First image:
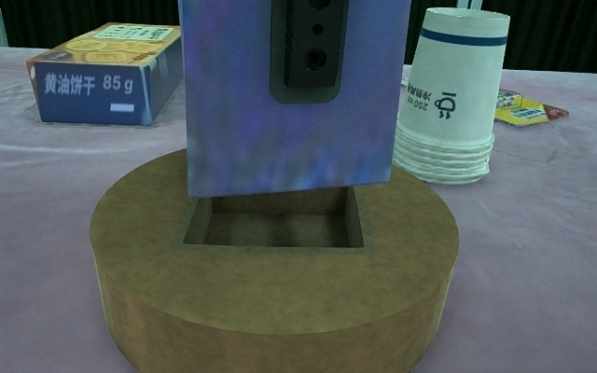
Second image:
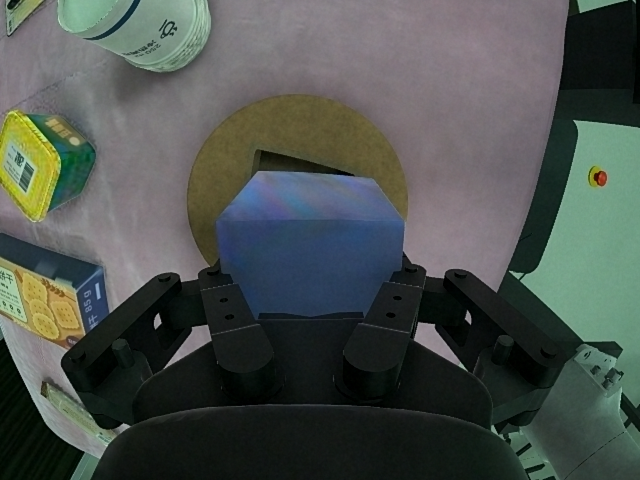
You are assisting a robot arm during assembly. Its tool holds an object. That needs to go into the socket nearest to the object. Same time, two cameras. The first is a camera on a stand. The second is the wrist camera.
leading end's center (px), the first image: (279,151)
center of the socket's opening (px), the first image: (278,202)
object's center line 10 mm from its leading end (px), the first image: (280,128)
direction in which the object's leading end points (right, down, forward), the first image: [-0.04, 0.88, 0.47]
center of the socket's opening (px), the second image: (295,211)
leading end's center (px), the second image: (314,231)
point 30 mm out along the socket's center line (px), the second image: (291,224)
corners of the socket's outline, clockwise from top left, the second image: (256,148), (358,172), (331,268), (238,248)
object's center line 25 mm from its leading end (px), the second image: (314,247)
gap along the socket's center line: 0.0317 m
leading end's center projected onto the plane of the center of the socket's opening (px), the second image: (314,216)
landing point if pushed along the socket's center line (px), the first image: (277,218)
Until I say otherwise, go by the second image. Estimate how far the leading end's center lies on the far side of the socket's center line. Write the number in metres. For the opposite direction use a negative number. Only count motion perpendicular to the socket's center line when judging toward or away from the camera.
0.0020
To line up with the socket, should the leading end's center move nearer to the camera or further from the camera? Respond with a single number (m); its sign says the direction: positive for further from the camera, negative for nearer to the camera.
-0.0020
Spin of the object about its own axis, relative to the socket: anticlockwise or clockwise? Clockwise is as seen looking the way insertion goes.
anticlockwise
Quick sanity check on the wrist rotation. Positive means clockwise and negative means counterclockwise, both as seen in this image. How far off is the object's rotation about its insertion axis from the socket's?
-11°
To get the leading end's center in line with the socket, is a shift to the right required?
no
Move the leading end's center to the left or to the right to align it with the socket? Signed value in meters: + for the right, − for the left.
-0.0142
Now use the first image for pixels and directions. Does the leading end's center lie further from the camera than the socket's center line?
no
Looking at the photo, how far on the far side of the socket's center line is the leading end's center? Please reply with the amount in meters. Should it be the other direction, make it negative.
-0.0143
